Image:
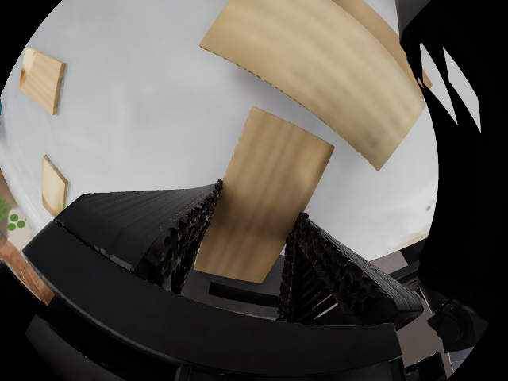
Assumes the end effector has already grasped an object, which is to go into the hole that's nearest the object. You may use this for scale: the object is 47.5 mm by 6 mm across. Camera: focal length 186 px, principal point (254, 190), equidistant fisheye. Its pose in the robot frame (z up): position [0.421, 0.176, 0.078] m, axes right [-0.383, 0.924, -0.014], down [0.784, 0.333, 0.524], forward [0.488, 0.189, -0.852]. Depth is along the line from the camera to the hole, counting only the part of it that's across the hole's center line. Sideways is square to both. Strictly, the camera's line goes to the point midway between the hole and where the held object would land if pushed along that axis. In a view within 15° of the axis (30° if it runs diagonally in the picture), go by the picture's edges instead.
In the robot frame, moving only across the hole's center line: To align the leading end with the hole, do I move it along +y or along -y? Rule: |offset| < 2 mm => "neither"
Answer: +y

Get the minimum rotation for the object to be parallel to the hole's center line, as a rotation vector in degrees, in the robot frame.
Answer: [0, 13, 0]

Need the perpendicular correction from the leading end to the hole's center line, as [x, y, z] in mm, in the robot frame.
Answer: [0.0, 15.8, 8.5]

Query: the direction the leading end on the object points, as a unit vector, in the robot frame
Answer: [0.97, -0.01, 0.23]

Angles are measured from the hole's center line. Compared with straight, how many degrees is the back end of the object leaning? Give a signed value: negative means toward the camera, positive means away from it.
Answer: +12°

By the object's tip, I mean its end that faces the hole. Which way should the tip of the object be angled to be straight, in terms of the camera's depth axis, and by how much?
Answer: Away from the camera, 12°

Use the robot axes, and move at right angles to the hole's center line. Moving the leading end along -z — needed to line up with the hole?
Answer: no

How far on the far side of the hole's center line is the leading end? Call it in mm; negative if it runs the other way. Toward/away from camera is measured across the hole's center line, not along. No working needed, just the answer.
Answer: +0.3

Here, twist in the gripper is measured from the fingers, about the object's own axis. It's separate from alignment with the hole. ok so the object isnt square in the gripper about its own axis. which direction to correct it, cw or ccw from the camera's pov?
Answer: cw

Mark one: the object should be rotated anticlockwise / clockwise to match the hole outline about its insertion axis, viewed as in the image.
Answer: clockwise

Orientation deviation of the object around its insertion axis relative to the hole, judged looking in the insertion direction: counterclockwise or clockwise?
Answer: counterclockwise
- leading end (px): (228, 275)
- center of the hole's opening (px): (245, 296)
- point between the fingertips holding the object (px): (258, 208)
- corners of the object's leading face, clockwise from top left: (194, 263), (260, 277), (261, 283), (193, 269)
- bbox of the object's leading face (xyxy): [193, 263, 261, 283]
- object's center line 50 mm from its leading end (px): (258, 212)
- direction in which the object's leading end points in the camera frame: [-0.38, 0.88, 0.28]
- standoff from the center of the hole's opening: 9.4 mm
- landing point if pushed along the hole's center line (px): (224, 281)
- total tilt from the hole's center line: 13 degrees
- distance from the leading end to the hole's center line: 18.0 mm
